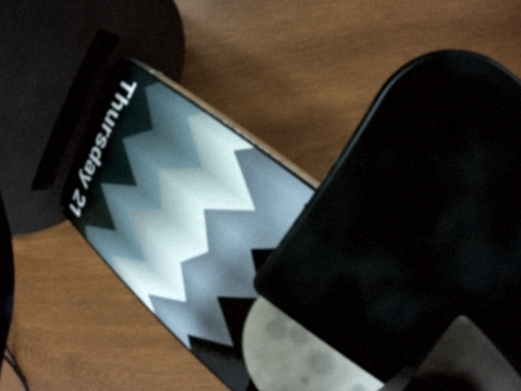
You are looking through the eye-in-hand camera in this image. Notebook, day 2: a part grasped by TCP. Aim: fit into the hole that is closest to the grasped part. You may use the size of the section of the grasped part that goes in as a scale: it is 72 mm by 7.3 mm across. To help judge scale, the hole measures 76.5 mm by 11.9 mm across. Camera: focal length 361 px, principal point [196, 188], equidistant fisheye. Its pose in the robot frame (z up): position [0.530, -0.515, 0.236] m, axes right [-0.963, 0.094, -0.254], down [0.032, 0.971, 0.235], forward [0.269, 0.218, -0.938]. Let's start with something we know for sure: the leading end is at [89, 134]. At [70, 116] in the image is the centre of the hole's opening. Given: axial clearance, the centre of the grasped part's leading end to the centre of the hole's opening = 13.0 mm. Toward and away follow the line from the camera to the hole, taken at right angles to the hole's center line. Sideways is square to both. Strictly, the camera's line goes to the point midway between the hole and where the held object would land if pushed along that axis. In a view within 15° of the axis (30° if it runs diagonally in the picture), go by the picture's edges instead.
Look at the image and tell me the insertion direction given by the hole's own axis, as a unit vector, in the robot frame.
[0.76, -0.56, -0.32]

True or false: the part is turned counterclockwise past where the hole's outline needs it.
True

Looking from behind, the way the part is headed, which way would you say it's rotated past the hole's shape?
Counterclockwise.

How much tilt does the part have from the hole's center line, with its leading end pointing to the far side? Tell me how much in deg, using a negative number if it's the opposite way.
+1

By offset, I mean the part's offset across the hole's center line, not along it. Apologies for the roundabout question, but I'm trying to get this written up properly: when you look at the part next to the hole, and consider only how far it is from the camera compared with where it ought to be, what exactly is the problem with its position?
It's too far from the camera

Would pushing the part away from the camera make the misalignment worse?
Yes
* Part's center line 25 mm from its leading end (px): [126, 169]
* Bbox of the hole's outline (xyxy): [30, 28, 120, 190]
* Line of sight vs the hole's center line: 45°
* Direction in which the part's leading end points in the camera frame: [-0.70, -0.59, 0.40]
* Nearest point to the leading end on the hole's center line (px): [86, 132]
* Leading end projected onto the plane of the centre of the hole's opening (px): [72, 118]
